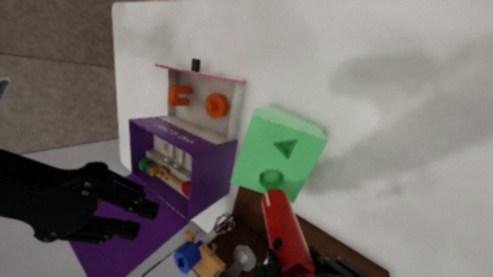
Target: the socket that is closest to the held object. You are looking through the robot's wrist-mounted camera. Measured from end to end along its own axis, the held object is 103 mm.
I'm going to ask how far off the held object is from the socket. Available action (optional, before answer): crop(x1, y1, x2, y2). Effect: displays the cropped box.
crop(220, 107, 390, 277)
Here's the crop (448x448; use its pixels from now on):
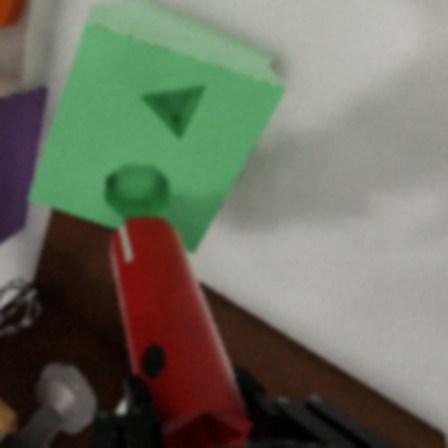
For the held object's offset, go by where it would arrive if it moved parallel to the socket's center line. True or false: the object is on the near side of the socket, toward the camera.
False
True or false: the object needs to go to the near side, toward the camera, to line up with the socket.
True
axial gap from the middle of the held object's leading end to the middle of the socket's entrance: 11.6 mm
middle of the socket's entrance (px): (137, 192)
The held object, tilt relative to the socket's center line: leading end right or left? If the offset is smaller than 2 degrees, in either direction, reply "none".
left
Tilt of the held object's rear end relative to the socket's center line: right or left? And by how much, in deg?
right, 10.5 degrees
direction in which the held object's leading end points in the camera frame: [-0.07, -0.44, 0.89]
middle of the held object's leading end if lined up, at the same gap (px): (137, 205)
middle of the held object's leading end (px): (137, 221)
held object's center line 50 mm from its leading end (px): (160, 302)
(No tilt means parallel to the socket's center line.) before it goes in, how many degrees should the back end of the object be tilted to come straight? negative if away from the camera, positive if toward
+4.5°
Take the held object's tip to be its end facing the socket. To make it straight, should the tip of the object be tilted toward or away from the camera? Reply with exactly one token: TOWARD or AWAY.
AWAY
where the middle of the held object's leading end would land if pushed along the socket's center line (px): (137, 207)
